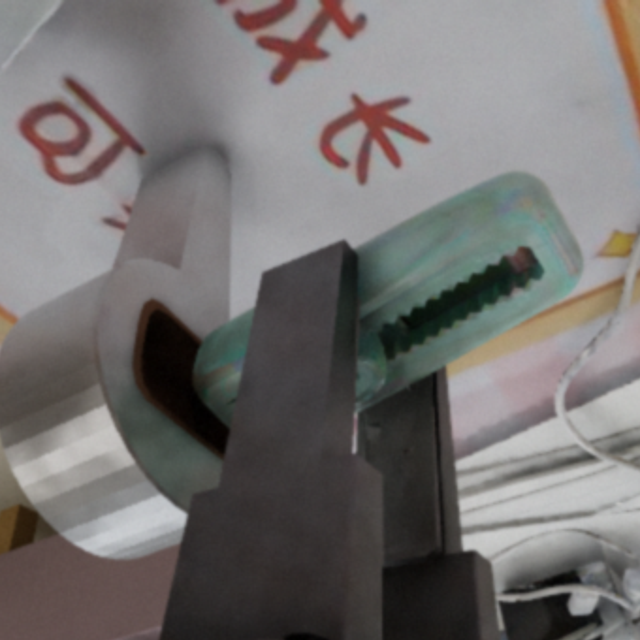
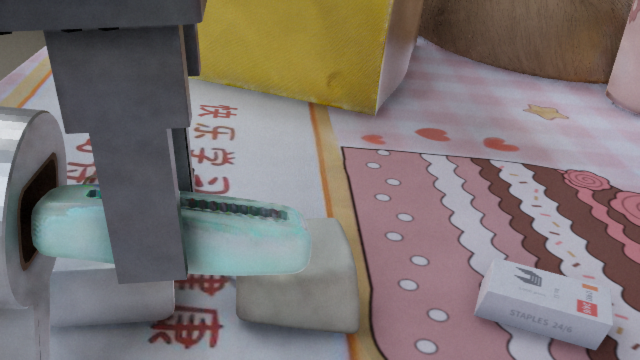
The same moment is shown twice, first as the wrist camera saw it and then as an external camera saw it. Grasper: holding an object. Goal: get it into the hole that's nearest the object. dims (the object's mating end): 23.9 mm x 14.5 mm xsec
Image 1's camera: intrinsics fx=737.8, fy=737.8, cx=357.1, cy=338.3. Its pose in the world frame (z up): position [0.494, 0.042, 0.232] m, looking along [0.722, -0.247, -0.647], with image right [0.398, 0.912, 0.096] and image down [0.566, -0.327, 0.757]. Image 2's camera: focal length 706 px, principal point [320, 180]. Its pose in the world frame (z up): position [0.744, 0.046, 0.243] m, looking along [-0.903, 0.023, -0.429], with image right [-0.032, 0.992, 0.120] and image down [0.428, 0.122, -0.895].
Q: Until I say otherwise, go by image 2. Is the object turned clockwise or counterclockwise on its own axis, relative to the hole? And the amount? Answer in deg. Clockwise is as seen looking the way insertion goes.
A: clockwise, 8 degrees

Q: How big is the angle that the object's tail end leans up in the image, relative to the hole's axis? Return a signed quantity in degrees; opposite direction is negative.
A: -1

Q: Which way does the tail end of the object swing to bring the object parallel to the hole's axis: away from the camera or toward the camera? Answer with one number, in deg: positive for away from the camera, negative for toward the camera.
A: -5

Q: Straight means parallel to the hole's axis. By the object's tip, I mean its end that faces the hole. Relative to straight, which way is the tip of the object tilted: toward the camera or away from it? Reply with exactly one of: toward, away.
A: toward

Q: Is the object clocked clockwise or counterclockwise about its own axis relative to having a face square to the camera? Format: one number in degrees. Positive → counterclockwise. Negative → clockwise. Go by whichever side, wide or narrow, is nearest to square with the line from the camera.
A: 19

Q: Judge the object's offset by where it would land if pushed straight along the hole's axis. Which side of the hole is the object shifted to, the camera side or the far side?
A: The camera side, 6 mm.

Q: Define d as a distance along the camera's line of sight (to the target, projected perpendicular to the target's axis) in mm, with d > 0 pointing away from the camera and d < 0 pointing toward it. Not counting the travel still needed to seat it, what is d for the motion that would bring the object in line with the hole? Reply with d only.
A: 6

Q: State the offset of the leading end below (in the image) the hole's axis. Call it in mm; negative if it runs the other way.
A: 2

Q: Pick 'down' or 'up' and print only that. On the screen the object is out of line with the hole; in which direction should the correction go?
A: up

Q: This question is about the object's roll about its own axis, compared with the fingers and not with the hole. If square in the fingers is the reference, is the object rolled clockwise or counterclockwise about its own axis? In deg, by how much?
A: clockwise, 12 degrees
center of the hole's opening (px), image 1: [197, 386]
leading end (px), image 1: [220, 404]
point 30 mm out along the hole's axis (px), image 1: [340, 324]
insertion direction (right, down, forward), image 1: [-0.88, 0.37, 0.30]
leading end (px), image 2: [36, 216]
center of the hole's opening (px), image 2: [40, 209]
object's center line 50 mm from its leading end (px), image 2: [235, 234]
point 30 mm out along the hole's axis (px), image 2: [157, 218]
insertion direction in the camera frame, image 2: [-0.99, -0.09, -0.09]
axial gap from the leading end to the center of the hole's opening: 1 mm
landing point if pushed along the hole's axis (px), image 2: [32, 216]
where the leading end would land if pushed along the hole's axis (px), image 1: [216, 406]
